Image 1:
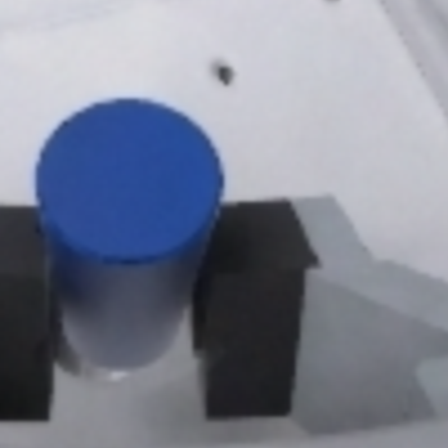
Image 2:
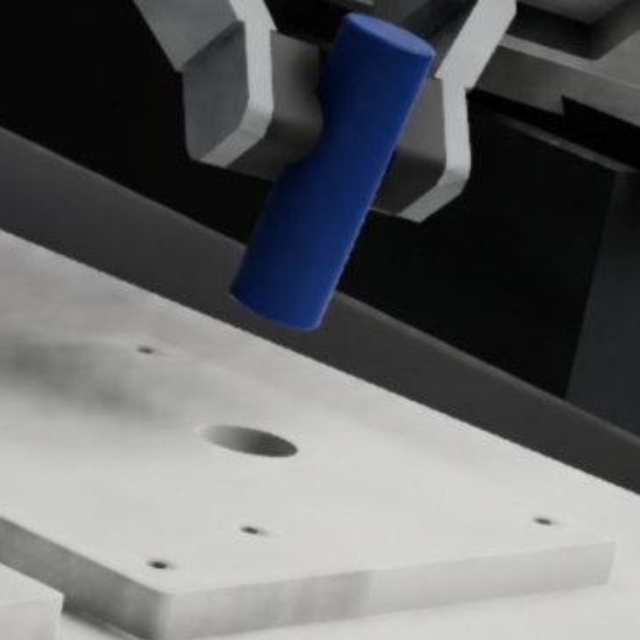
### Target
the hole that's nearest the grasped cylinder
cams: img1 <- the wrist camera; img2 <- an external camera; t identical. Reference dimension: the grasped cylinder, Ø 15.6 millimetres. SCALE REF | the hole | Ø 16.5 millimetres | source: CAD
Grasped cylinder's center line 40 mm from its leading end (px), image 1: (127, 214)
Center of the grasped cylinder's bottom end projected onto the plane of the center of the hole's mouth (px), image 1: (97, 333)
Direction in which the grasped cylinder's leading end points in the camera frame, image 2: [-0.38, 0.89, 0.24]
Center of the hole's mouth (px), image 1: (97, 330)
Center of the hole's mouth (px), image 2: (246, 439)
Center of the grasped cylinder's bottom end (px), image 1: (121, 317)
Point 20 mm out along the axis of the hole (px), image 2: (271, 321)
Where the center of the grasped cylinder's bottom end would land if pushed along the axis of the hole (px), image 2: (245, 438)
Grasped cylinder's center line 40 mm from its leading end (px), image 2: (368, 84)
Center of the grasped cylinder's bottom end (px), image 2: (272, 309)
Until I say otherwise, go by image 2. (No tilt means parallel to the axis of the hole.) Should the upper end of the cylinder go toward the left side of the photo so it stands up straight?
Yes
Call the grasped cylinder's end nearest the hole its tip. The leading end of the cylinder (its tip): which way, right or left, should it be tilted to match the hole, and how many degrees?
Right, 11°
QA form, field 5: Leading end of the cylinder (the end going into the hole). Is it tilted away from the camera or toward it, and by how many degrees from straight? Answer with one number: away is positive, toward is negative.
2°
